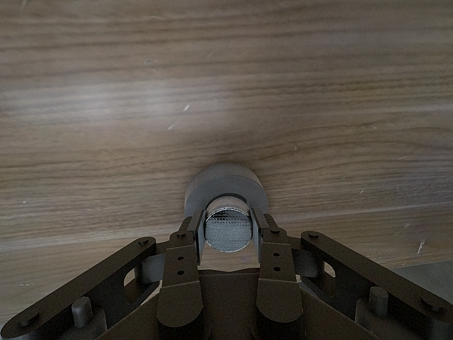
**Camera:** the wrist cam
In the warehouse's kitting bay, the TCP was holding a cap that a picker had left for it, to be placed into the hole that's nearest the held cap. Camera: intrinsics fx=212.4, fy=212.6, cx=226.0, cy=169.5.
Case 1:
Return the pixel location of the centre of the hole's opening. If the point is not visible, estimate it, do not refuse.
(227, 211)

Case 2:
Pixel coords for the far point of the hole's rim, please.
(231, 228)

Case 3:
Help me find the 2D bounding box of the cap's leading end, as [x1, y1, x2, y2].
[204, 196, 250, 237]

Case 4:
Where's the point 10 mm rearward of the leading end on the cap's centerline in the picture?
(228, 224)

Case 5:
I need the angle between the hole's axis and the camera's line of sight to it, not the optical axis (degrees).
40°

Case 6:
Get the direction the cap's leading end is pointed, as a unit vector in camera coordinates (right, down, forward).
[-0.01, -0.29, 0.96]

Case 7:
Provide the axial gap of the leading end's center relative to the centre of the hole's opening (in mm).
10.7 mm

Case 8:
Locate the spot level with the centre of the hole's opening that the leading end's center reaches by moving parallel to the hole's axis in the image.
(226, 208)

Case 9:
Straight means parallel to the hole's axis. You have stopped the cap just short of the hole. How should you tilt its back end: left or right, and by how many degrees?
Right, 5°

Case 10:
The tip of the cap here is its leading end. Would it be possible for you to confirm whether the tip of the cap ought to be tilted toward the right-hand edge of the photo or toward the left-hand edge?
It ought to be tilted toward the left-hand edge.

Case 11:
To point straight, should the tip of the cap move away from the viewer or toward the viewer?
toward

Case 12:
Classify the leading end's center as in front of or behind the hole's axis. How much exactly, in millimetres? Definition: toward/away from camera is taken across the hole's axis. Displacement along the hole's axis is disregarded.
In front, 3.5 mm

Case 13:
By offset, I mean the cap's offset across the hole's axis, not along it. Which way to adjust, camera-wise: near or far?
Far.

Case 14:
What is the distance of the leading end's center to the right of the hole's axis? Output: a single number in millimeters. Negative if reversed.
-0.6
